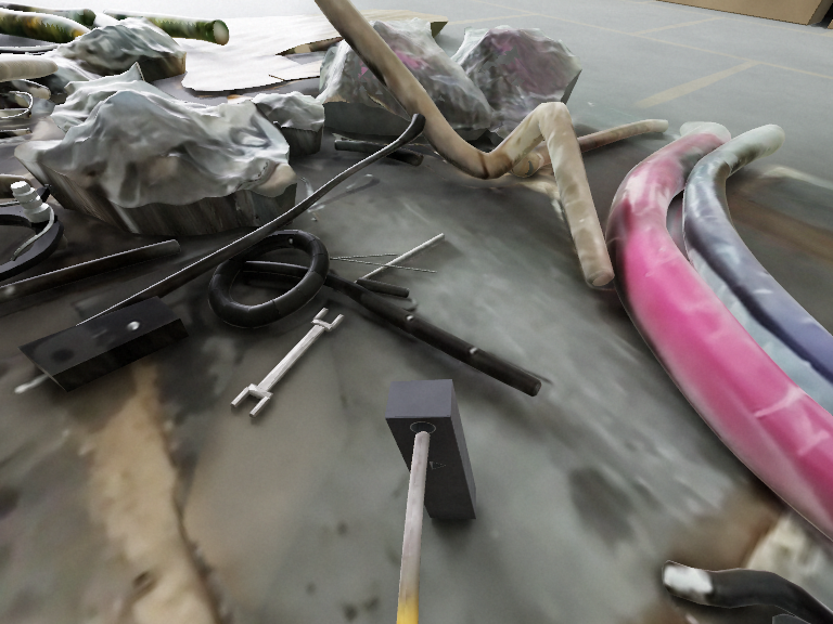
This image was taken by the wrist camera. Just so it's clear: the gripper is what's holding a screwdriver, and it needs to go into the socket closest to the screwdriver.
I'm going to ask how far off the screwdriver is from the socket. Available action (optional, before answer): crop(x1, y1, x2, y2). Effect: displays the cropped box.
crop(350, 350, 490, 490)
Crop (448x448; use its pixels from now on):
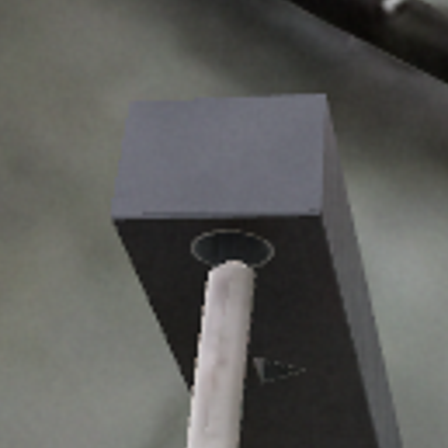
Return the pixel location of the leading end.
(232, 267)
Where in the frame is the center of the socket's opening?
(232, 250)
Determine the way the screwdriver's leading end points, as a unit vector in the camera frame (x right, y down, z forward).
[0.10, -0.73, 0.68]
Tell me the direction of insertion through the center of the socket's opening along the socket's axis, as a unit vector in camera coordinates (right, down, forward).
[0.10, -0.69, 0.71]
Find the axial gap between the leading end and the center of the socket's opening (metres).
0.008
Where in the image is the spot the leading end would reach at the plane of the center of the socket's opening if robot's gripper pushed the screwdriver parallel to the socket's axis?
(238, 206)
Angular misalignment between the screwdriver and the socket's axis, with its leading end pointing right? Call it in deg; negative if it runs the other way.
+0.1
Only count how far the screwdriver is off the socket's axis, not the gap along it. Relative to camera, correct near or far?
Far
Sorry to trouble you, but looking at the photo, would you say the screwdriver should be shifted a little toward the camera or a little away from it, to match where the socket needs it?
away
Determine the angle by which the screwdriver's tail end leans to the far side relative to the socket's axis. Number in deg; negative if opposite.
+2.6
